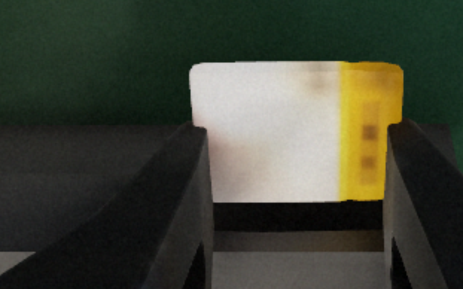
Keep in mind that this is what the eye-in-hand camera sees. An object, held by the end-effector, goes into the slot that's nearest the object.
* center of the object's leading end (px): [298, 197]
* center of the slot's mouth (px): [294, 212]
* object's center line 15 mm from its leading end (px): [297, 110]
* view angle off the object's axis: 41°
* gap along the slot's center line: 3.0 mm
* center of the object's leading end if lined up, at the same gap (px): [294, 199]
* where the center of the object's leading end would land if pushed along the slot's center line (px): [298, 210]
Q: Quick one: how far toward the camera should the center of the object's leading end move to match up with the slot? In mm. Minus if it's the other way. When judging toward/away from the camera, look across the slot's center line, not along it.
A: 0.3
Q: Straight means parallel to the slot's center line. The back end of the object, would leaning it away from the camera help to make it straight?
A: No
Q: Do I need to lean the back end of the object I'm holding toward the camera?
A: Yes.
